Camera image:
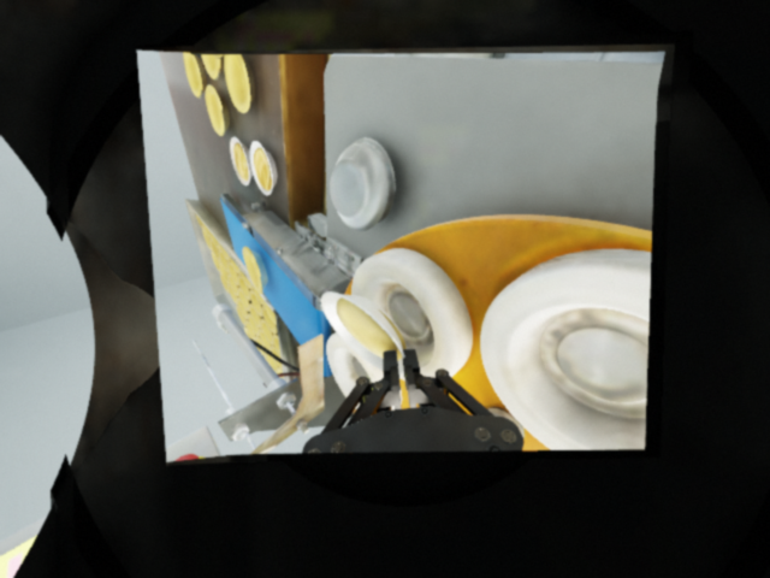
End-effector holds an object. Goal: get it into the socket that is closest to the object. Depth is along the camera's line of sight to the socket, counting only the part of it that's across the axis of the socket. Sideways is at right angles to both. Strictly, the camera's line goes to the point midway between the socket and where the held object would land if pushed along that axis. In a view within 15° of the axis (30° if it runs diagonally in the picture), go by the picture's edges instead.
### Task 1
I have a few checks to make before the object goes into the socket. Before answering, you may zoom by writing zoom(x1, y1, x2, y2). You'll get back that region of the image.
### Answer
zoom(290, 210, 510, 430)
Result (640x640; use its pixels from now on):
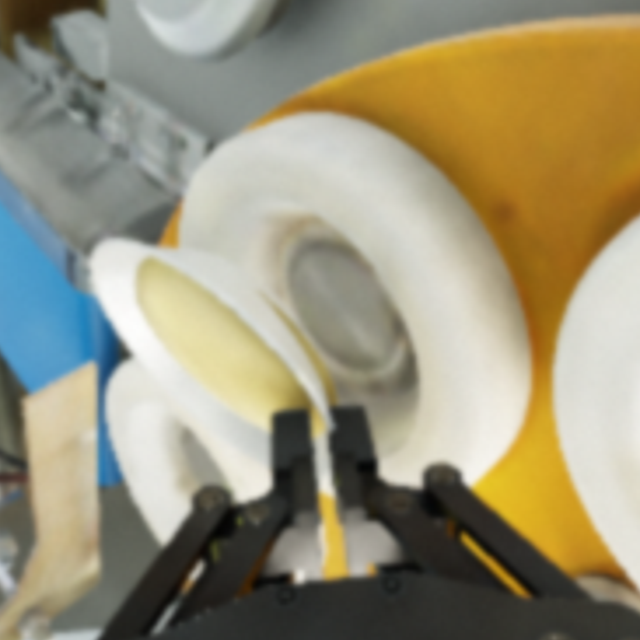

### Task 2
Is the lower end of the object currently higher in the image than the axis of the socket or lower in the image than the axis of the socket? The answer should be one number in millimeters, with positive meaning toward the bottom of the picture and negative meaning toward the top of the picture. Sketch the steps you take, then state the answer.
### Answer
Leading end at [246, 324], socket at [306, 335]
Gap along the axis ≈ 13.6 mm
Pushed straight in, it lands at [286, 302]
Its miss has a component of 38.7 px toward the top of the picture
Scale that way ≈ 4.01 px/mm
Offset = 38.7 / 4.01 = 9.7 mm
Answer: -9.7

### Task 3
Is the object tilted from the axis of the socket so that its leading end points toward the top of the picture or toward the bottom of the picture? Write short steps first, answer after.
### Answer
Leading end at [246, 324]
10 mm back along its center line: [219, 353]
If it were straight, that would be at [213, 341]
The difference has a component of 12.4 px toward the bottom of the picture
At about 4.28 px/mm, that's 12.4 / 4.28 = 2.9 mm
Its back end leans asin(2.9 / 10) = 17° that way, so its leading end points toward the top of the picture
Answer: Up

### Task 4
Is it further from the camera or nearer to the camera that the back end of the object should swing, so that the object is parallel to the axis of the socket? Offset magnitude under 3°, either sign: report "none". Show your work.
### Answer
If it were straight, the object would be seen about 58° from end-on
It's seen about 67° from end-on
Its back end leans 67 - 58 = 9° further from the camera, so its leading end points nearer to the camera
Answer: Nearer

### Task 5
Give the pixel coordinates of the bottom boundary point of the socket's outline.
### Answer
[377, 462]

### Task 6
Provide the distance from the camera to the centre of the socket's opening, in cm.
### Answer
20.2 cm

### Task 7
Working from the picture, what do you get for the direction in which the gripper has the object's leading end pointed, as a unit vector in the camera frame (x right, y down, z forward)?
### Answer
[0.61, -0.62, 0.49]

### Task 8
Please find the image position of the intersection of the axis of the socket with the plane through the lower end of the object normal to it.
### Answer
[266, 359]
